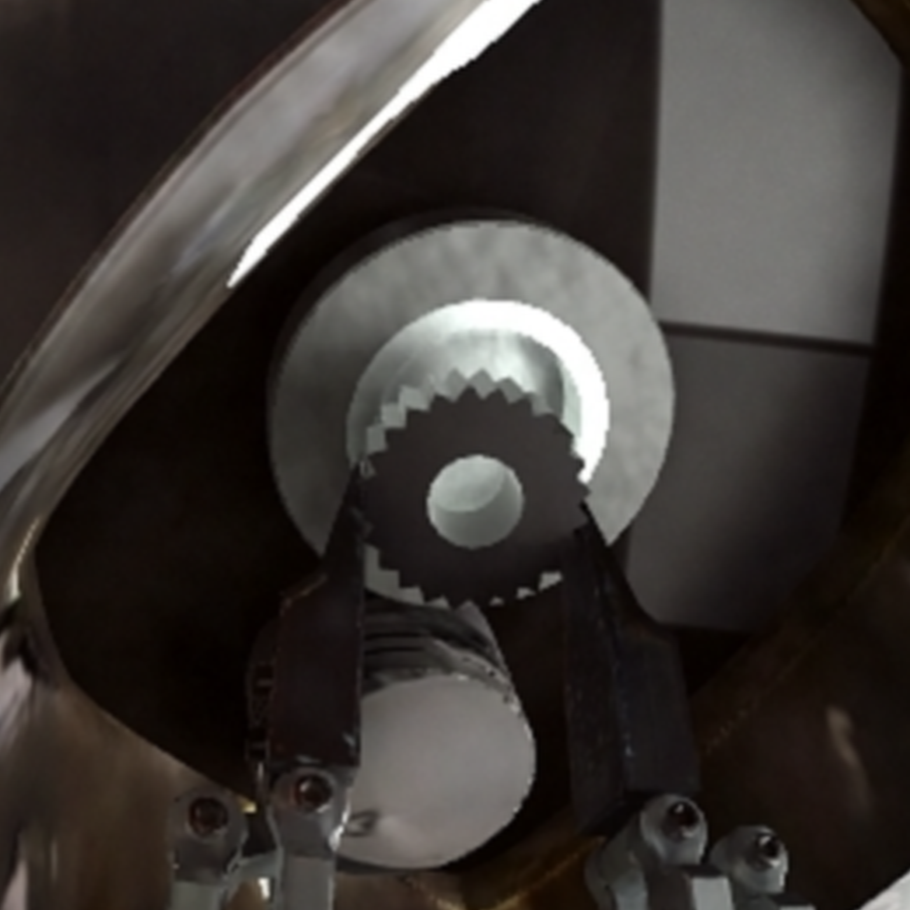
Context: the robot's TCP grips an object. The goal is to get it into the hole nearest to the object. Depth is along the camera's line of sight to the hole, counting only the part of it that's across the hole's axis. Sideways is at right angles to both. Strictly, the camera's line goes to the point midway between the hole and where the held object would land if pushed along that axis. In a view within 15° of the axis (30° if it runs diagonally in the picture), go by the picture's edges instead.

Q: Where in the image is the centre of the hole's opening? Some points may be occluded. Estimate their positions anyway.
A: [480, 430]
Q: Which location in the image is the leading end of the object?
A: [462, 471]
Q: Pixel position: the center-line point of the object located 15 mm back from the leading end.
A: [472, 493]
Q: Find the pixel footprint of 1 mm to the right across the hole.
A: 5.0
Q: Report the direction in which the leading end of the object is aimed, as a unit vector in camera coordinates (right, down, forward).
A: [-0.06, -0.27, 0.96]
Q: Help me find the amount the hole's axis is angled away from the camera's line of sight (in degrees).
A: 26
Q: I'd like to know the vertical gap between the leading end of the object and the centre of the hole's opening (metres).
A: 0.0159
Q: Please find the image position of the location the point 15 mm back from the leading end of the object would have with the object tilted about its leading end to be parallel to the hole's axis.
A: [481, 507]
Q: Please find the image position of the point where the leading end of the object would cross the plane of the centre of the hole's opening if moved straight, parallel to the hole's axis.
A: [446, 438]
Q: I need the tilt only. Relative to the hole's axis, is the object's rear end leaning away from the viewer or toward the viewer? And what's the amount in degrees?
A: 12° toward
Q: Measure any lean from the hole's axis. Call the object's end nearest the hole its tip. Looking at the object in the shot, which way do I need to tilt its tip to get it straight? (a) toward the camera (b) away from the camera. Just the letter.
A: a
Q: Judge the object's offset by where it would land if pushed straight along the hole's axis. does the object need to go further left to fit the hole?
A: no
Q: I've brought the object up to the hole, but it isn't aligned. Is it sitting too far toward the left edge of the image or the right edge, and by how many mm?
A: The left edge, 6.9 mm
